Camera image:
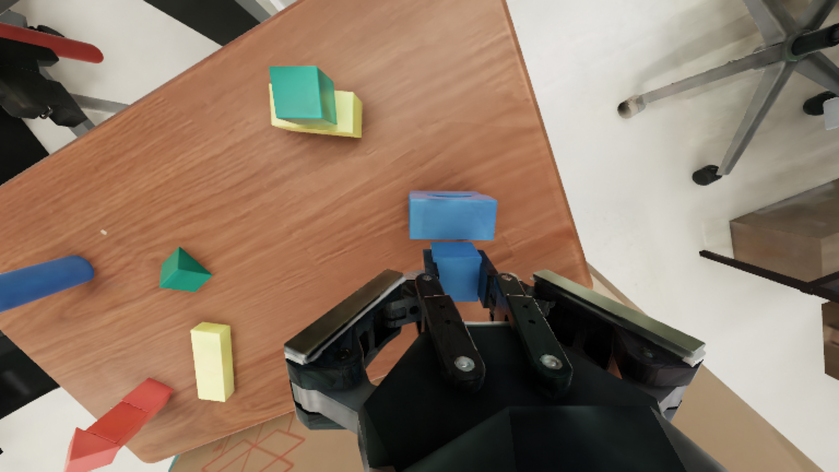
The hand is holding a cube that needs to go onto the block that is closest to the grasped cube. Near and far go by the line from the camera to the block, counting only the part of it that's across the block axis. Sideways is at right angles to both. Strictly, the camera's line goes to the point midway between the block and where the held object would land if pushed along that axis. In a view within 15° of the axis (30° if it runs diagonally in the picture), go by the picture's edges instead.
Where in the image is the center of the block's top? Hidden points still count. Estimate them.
(452, 220)
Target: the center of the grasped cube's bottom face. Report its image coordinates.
(450, 261)
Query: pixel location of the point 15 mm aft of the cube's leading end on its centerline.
(453, 270)
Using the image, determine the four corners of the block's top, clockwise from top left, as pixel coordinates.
(409, 198), (498, 199), (493, 241), (409, 239)
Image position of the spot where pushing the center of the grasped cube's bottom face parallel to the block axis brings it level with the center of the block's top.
(449, 258)
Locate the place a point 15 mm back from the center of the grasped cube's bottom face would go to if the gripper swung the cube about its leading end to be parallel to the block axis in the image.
(452, 270)
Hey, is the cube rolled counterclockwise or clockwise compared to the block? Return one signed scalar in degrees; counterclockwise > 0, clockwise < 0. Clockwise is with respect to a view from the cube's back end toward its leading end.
0.6
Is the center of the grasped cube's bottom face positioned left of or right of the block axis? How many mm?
12 mm left
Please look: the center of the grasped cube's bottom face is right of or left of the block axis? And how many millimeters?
12 mm left
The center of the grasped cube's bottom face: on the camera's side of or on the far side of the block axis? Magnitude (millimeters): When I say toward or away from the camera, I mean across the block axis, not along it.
27 mm to the far side
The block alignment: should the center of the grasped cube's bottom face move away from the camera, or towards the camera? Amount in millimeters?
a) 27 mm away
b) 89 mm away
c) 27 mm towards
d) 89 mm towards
c
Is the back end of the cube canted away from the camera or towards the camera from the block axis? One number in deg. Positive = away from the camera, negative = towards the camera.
2.2
